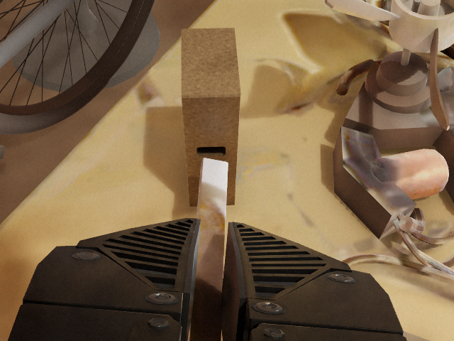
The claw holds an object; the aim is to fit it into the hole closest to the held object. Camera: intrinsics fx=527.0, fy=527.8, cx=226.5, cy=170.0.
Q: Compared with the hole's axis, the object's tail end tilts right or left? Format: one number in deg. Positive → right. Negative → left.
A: -5
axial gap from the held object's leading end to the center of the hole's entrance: 7 mm
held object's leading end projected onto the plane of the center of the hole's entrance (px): (213, 147)
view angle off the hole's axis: 51 degrees
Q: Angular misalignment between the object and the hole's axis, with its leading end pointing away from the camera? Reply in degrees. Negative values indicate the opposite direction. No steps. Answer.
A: 1
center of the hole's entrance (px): (211, 151)
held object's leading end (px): (214, 163)
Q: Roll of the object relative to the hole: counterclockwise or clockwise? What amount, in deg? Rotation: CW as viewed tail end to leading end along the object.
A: clockwise, 13 degrees
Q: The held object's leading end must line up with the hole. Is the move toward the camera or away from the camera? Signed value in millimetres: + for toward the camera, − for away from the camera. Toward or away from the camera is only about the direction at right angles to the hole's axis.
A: -2
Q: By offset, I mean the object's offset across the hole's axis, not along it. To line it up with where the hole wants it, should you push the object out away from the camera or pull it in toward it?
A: Push out
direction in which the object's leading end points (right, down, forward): [0.03, -0.79, 0.62]
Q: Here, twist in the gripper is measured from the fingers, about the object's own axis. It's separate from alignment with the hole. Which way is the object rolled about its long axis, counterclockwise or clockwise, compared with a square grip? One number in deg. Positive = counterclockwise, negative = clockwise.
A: -9
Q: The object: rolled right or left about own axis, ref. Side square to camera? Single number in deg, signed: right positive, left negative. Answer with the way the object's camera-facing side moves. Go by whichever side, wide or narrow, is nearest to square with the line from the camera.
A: 10
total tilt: 5 degrees
